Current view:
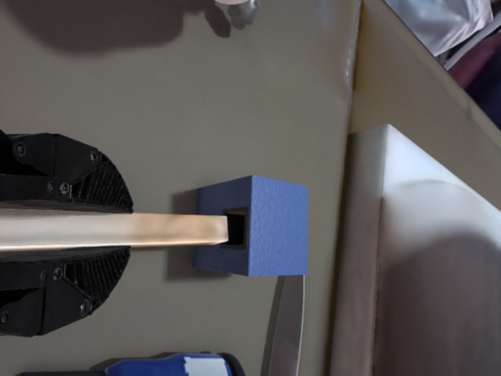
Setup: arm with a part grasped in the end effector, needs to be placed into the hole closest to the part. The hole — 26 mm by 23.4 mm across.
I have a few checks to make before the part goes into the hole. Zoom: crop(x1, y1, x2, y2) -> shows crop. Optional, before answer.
crop(90, 120, 280, 310)
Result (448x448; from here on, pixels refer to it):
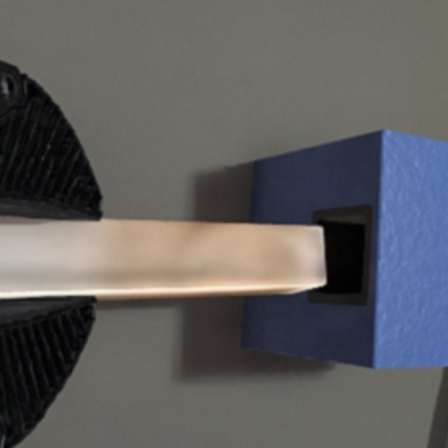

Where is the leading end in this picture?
(308, 260)

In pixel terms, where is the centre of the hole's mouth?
(338, 255)

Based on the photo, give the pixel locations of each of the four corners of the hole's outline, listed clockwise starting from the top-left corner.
(316, 219), (366, 214), (362, 295), (312, 293)

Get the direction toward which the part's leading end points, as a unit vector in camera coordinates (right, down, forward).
[0.79, 0.08, 0.61]

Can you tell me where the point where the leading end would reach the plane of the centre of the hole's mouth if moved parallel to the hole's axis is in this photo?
(326, 261)

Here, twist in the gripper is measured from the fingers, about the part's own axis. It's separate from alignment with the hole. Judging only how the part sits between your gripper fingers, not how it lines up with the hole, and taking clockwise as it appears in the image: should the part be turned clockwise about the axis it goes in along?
Yes

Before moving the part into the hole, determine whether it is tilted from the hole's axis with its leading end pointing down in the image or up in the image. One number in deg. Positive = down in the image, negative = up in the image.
-3.3

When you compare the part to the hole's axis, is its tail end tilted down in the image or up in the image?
Down

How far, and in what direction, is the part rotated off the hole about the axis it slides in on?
8.7 degrees counterclockwise

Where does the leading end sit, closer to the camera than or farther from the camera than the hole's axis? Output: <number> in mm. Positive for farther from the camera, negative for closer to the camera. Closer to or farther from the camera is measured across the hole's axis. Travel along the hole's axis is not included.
6.4

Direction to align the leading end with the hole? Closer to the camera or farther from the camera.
Closer
